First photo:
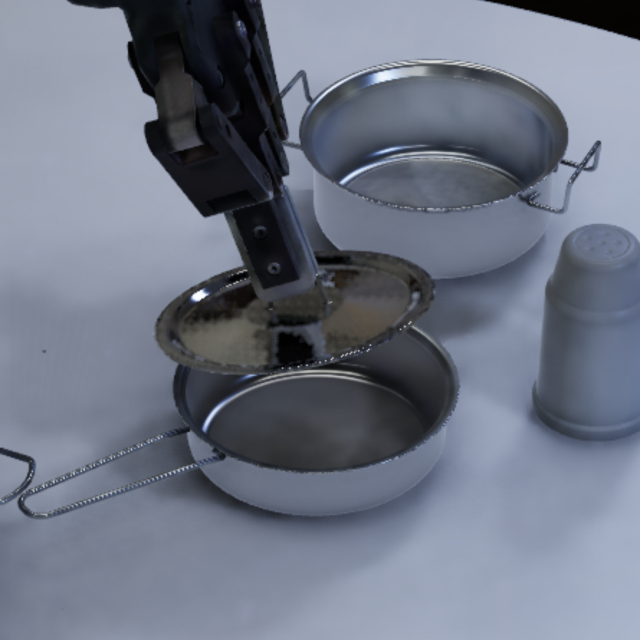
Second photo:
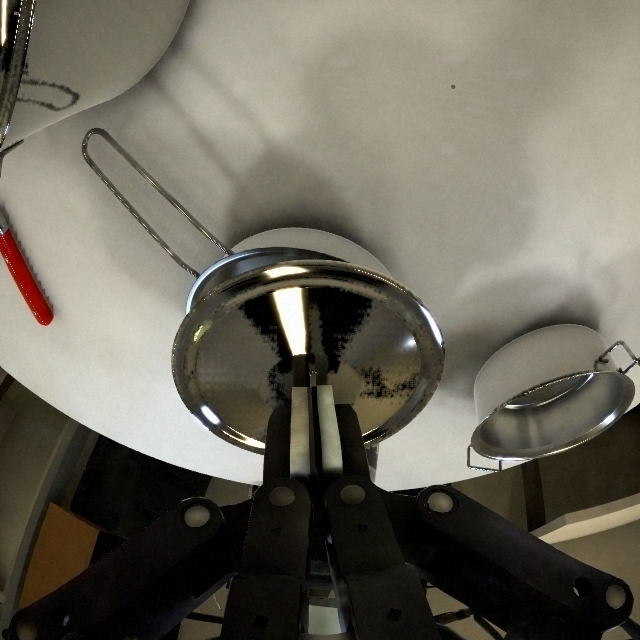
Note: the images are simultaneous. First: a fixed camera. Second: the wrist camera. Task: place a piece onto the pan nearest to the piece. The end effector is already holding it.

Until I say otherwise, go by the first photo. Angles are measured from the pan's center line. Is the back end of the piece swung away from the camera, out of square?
Yes

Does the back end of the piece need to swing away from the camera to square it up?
No

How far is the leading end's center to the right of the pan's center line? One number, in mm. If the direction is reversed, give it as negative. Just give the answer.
-6.0

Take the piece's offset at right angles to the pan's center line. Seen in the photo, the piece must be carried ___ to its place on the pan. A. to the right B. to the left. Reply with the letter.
A

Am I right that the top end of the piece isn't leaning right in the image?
Yes

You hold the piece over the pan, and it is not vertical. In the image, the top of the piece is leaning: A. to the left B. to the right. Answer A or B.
A

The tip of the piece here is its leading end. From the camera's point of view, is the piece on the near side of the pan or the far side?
The far side.
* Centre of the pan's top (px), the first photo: [316, 384]
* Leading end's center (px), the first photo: [298, 312]
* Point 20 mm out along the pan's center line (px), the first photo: [316, 338]
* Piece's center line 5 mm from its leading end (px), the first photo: [296, 299]
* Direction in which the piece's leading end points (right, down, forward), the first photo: [0.13, 0.90, 0.42]
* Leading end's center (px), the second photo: [318, 385]
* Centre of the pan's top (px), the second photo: [295, 347]
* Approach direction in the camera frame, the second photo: [0.14, -0.71, 0.69]
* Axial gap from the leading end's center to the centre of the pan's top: 21.8 mm
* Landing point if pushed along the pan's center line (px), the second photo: [326, 340]
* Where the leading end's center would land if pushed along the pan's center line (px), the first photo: [299, 361]

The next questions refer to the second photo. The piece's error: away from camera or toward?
Toward the camera.

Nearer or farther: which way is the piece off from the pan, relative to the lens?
Nearer
